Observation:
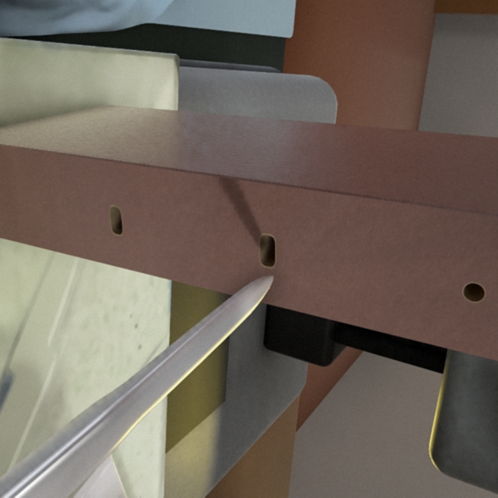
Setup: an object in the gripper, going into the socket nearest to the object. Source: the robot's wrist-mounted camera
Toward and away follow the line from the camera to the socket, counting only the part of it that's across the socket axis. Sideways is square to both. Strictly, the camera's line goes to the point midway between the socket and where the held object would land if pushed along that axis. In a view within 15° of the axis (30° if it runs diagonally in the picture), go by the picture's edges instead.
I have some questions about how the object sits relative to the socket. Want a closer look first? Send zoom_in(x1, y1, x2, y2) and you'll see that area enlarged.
zoom_in(180, 200, 340, 360)
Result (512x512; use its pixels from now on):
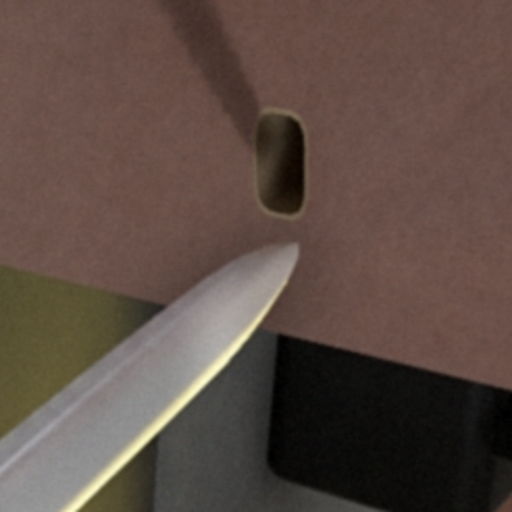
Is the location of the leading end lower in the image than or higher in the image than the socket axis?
Lower
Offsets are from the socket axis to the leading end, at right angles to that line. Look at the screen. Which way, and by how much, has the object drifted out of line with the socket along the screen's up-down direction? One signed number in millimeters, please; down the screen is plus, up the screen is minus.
+5 mm
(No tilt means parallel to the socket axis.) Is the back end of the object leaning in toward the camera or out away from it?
toward
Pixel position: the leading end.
x=296, y=249
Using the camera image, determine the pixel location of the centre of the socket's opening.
x=280, y=164
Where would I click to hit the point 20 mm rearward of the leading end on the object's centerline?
x=149, y=378
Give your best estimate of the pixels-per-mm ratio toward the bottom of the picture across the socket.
16.6
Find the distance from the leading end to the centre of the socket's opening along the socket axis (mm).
2
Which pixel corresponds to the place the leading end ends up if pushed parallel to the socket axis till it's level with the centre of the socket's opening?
x=315, y=234
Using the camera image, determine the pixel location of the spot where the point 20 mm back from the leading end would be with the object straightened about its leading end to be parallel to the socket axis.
x=118, y=398
